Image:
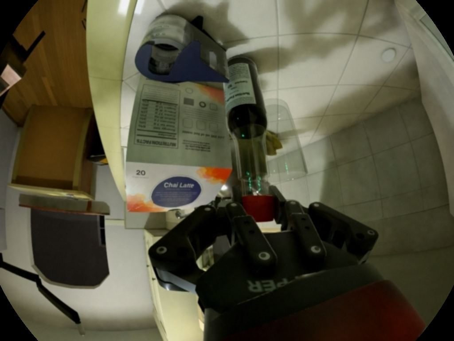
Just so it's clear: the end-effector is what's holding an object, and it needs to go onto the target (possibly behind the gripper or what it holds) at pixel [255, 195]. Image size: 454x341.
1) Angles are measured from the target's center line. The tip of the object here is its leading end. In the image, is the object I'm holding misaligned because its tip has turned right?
Yes
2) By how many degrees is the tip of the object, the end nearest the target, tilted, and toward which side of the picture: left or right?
4° to the right
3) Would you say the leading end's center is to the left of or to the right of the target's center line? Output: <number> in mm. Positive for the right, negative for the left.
-0.1
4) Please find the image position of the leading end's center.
[255, 196]
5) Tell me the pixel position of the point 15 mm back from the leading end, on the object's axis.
[256, 213]
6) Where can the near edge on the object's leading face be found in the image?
[255, 195]
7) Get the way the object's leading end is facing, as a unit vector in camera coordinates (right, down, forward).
[0.00, -0.97, 0.23]
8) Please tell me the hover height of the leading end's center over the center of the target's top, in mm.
2.6
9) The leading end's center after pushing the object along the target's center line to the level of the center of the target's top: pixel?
[255, 194]
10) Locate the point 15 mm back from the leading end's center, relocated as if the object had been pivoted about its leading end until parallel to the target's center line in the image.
[257, 213]
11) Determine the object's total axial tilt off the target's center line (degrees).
4
